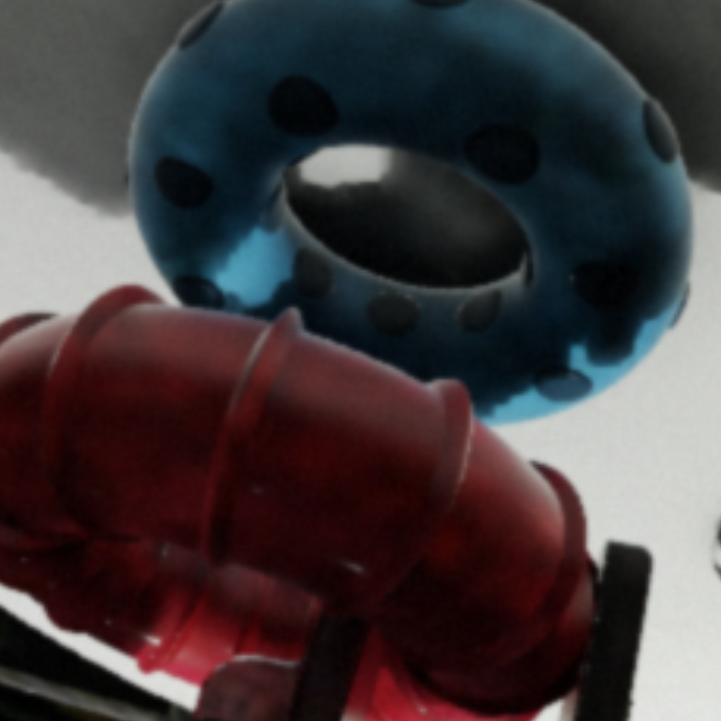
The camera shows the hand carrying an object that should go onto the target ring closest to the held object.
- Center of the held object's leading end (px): (287, 472)
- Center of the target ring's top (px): (379, 293)
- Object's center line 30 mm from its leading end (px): (222, 654)
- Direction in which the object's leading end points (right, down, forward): [0.24, -0.81, 0.54]
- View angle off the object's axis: 64°
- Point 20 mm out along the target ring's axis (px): (346, 393)
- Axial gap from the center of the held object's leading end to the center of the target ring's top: 31.0 mm
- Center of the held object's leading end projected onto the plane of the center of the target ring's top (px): (342, 315)
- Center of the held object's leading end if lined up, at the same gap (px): (326, 455)
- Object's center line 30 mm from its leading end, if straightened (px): (226, 656)
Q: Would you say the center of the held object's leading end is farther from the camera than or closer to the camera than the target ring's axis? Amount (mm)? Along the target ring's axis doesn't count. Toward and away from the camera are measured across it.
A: Farther, 8.9 mm
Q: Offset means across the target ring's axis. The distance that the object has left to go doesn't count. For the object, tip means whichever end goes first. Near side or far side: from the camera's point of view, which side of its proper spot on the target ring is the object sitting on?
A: Far side
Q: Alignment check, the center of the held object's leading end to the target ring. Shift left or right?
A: Right
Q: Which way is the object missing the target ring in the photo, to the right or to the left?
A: It's missing it to the left.
